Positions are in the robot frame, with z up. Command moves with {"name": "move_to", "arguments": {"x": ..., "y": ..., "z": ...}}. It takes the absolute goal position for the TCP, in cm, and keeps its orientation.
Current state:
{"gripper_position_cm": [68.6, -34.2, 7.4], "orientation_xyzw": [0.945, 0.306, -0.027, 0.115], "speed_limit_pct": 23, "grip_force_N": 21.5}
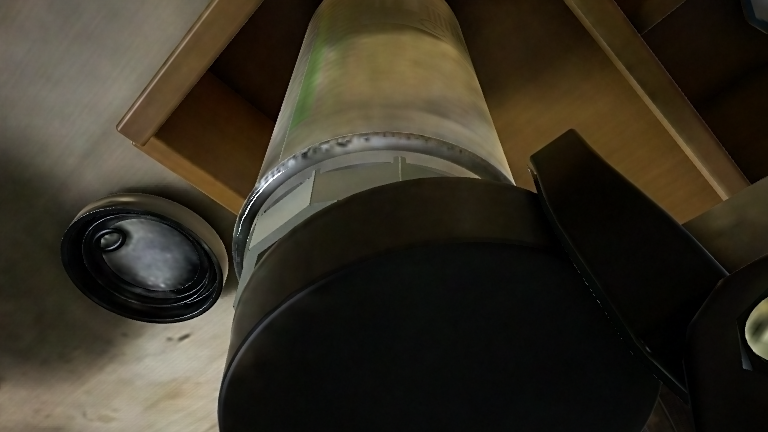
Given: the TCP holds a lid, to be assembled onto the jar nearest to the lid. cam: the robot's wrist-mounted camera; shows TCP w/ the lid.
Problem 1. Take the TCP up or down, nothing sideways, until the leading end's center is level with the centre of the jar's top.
{"name": "move_to", "arguments": {"x": 68.6, "y": -34.2, "z": 6.6}}
